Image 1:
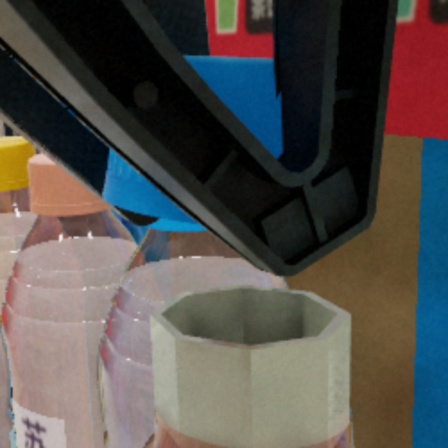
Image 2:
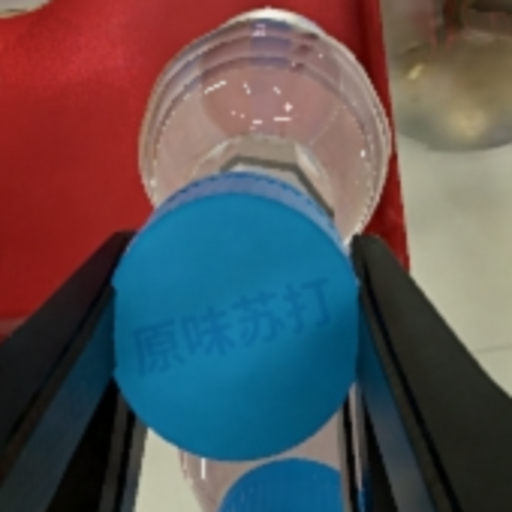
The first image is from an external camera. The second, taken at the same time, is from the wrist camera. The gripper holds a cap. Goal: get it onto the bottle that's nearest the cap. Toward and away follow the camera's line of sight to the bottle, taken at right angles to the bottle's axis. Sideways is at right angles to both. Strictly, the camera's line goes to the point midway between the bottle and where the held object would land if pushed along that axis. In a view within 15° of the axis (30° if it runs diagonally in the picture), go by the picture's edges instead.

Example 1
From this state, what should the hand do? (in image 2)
Swing the cap's back end 10° further from the camera, pivoting on its leading end. Move the cap 0.0016 m to the right and 0.0025 m nearer to the camera. Then slide it straight on.

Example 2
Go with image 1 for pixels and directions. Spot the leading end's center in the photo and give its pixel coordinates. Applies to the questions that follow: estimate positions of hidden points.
[219, 206]

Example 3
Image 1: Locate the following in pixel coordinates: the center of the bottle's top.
[245, 313]

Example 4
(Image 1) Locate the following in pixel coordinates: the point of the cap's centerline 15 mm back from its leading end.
[235, 94]

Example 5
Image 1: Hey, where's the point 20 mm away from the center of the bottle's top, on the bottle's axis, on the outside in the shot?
[242, 172]

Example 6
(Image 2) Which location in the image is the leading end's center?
[239, 285]

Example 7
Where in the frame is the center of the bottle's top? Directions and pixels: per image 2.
[256, 231]

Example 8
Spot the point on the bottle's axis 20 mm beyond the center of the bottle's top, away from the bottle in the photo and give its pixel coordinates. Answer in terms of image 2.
[251, 282]

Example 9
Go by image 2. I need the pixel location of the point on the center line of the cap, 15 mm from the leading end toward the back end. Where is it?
[235, 315]

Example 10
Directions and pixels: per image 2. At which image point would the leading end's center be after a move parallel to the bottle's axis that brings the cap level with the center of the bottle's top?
[244, 245]

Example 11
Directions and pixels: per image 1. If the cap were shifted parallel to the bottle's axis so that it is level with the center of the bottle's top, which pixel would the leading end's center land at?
[223, 312]
